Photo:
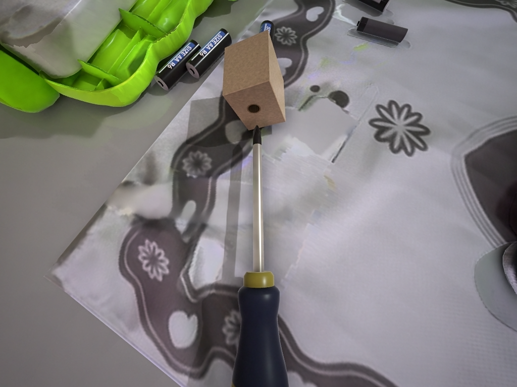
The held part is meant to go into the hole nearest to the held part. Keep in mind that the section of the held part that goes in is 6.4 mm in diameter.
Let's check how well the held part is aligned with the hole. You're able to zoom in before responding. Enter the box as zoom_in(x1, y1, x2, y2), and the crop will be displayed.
zoom_in(200, 90, 300, 190)
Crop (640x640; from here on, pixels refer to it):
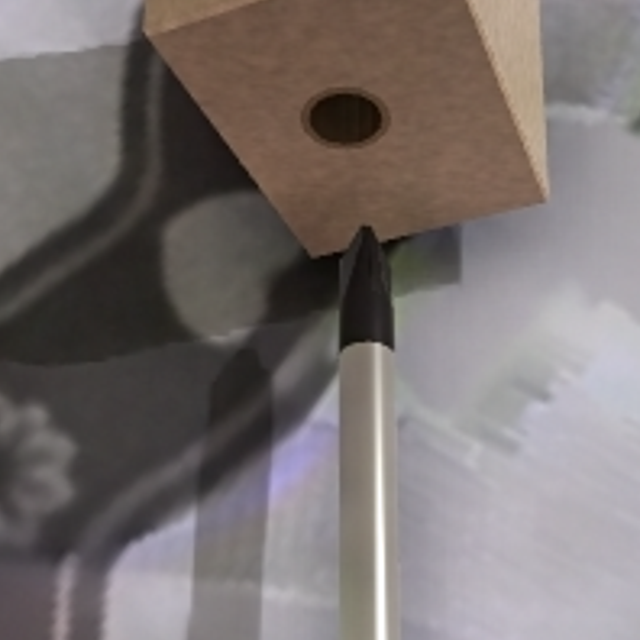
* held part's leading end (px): [365, 228]
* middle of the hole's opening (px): [345, 119]
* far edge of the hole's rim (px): [345, 144]
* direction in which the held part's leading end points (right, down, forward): [-0.01, -0.95, 0.31]
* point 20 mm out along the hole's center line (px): [345, 281]
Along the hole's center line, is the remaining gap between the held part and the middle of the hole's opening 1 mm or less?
no
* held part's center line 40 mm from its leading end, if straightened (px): [367, 558]
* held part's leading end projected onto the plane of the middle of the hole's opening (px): [365, 172]
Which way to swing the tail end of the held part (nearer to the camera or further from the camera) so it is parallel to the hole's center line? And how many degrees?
further, 3°
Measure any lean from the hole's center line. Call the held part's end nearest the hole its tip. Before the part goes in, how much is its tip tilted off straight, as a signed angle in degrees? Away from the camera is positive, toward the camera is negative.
+3°
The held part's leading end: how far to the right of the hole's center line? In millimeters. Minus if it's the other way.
2.2
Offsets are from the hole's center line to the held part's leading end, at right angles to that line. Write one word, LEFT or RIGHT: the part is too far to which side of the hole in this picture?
RIGHT
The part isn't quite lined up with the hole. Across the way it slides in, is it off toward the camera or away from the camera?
away
